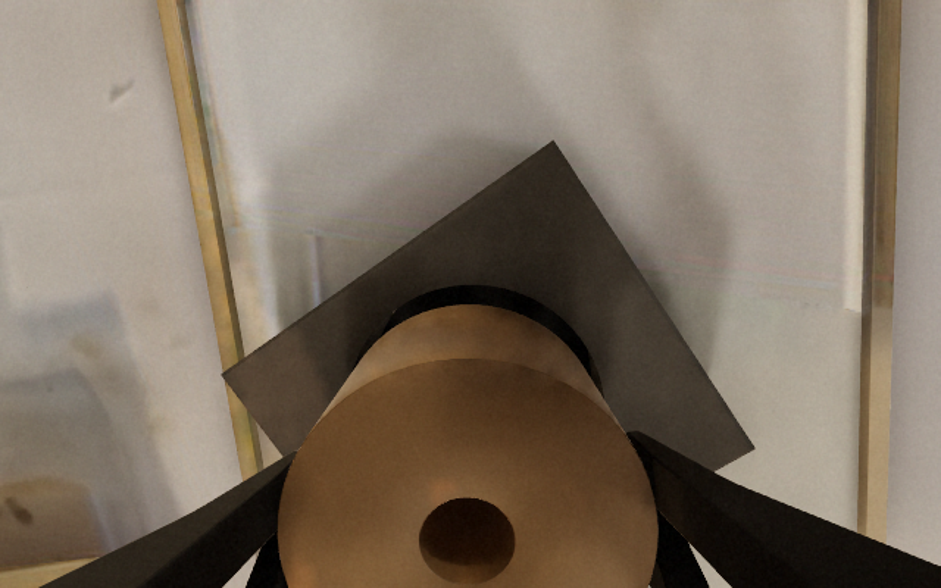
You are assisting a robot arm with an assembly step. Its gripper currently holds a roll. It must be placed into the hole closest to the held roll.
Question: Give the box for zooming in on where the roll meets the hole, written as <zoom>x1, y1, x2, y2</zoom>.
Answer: <zoom>240, 148, 680, 588</zoom>
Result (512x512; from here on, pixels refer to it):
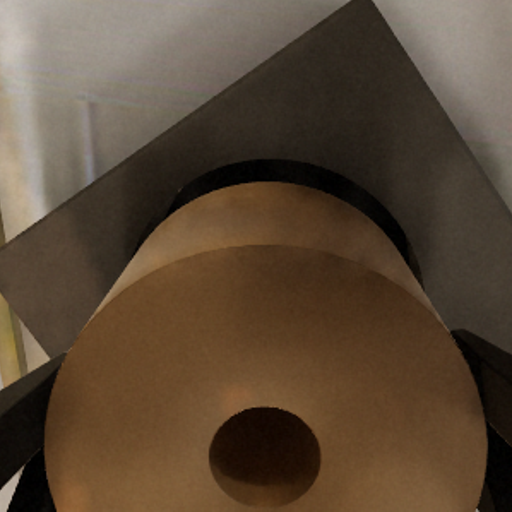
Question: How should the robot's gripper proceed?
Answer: Swing the roll's back end 4° to the left, pivoting on its leading end. Shift the roll 4 mm nearer to the camera. Then guide it straight in.
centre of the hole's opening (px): (272, 306)
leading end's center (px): (268, 329)
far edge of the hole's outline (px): (245, 439)
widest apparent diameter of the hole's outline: 300 px
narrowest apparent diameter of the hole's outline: 281 px
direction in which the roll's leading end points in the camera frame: [0.01, -0.17, 0.98]
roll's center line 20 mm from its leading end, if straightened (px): (259, 371)
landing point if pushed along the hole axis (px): (269, 321)
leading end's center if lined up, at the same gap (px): (271, 313)
